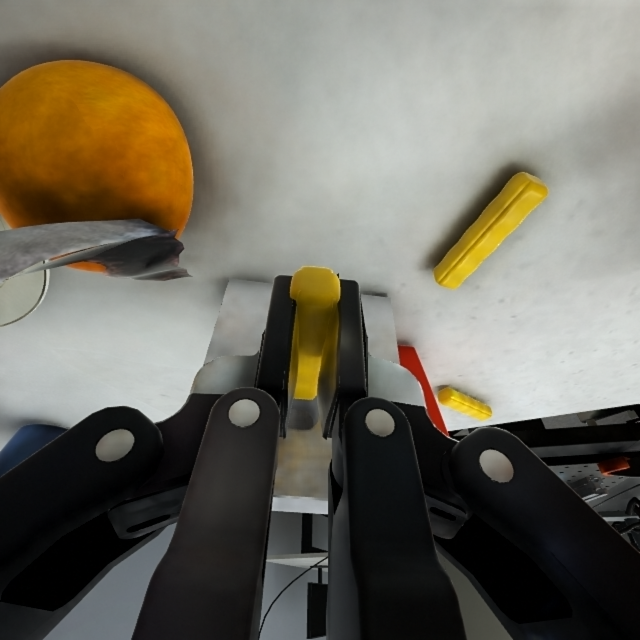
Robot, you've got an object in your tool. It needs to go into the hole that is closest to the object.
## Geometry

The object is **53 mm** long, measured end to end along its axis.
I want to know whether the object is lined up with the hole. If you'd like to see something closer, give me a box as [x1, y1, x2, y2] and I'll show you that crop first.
[200, 290, 390, 480]
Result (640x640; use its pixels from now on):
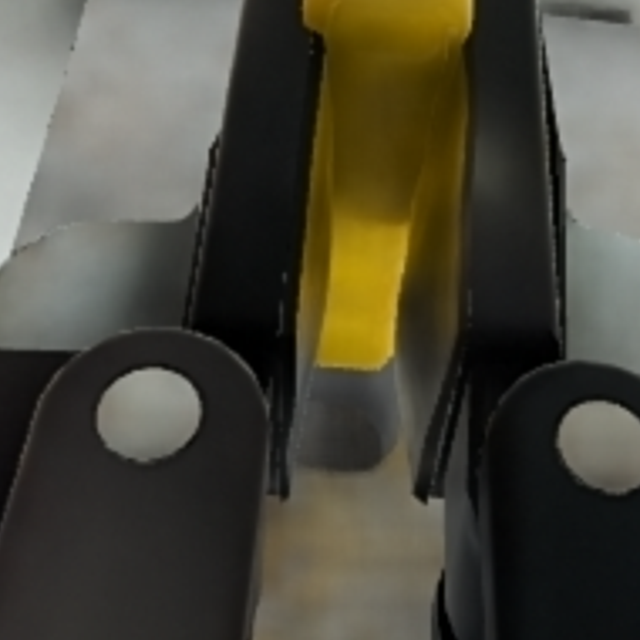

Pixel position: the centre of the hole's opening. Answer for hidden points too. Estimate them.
(334, 402)

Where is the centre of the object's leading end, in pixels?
(347, 319)

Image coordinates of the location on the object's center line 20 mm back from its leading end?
(362, 217)

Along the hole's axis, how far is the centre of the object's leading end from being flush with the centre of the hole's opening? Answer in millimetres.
8.6 mm

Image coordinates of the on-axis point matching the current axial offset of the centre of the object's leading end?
(341, 366)

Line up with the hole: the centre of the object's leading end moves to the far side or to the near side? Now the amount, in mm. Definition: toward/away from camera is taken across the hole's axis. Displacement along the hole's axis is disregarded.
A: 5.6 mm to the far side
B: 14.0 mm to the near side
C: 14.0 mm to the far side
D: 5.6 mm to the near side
D

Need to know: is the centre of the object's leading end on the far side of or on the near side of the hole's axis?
Far side

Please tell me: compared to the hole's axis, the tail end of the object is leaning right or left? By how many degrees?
2 deg left

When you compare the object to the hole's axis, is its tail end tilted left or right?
Left
